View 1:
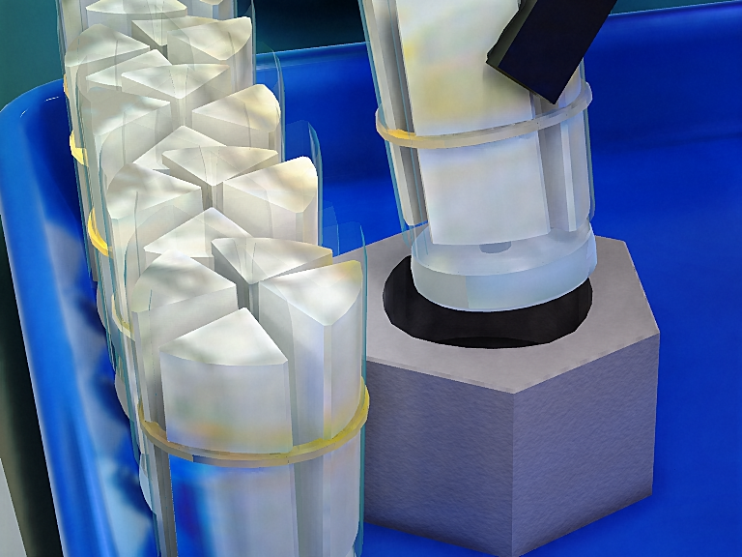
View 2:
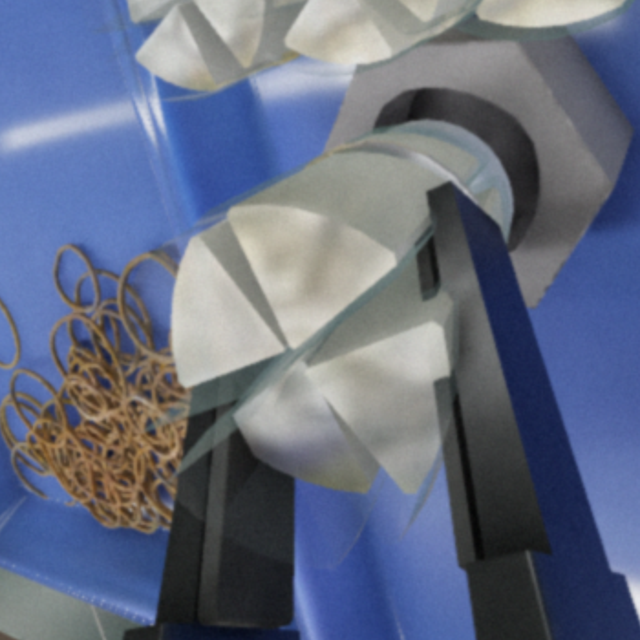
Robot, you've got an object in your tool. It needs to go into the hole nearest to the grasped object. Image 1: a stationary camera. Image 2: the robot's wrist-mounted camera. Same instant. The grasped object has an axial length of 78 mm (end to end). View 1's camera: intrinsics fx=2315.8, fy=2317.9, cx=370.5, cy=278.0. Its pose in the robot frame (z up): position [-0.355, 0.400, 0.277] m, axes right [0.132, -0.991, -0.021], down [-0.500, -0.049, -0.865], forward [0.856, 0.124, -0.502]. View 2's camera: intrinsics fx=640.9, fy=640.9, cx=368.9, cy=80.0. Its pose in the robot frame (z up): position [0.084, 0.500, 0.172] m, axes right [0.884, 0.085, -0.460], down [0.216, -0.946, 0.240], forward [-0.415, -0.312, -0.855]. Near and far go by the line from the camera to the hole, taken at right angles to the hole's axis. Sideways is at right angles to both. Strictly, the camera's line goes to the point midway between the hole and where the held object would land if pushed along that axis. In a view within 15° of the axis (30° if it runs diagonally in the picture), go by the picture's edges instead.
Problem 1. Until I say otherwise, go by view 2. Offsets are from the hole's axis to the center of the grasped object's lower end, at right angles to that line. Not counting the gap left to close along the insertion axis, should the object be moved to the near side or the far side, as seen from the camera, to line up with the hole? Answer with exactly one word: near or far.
near
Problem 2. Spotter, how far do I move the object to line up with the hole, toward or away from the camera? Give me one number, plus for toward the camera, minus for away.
+3.9 mm
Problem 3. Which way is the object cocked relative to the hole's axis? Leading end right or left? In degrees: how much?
left, 1.1°
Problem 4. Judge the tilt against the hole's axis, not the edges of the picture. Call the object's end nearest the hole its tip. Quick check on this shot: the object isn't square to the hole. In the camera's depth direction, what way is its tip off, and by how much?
Away from the camera, 10.2°
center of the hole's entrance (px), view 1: (487, 293)
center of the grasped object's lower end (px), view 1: (506, 275)
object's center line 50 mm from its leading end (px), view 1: (473, 35)
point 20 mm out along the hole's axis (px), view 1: (487, 205)
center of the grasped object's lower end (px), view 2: (432, 197)
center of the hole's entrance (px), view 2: (448, 176)
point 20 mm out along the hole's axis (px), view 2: (413, 211)
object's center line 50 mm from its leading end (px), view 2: (351, 293)
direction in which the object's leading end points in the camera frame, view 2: [0.34, -0.13, 0.93]
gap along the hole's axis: 5.0 mm
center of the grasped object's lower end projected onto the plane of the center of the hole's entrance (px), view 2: (440, 188)
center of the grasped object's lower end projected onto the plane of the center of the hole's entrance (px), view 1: (505, 297)
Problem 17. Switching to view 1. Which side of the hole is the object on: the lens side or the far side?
the lens side
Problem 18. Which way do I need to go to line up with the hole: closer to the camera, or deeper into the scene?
Deeper into the scene.
